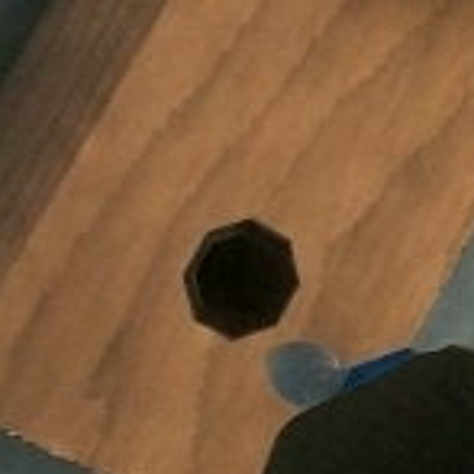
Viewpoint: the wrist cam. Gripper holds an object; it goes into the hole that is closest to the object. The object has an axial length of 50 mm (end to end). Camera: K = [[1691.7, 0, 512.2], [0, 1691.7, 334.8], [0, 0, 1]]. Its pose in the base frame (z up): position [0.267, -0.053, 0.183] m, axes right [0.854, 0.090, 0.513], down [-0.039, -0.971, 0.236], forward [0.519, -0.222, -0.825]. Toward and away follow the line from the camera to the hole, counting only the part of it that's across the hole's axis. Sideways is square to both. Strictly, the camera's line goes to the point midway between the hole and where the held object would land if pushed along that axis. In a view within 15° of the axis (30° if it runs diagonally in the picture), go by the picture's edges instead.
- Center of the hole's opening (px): (242, 280)
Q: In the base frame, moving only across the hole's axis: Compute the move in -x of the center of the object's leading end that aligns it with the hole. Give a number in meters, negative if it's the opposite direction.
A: -0.003
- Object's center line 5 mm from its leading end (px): (305, 374)
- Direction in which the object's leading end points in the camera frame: [-0.53, -0.23, 0.82]
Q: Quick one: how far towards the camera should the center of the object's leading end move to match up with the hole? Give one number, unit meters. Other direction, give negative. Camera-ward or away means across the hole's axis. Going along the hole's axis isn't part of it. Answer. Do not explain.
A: -0.002
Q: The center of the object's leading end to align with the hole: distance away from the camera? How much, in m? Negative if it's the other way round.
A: 0.002
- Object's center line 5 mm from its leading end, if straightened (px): (304, 375)
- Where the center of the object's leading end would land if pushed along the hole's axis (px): (201, 311)
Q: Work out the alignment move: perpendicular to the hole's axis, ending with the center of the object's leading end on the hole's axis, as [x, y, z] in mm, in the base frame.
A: [3.1, 2.3, 0.0]
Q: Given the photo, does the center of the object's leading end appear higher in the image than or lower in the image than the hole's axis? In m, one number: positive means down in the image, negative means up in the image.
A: 0.004
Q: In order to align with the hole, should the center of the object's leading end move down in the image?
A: No
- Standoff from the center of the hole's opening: 0.014 m
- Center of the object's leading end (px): (274, 356)
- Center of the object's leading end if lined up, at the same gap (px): (318, 321)
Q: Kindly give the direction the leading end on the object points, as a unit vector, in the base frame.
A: [-0.02, -0.01, -1.00]
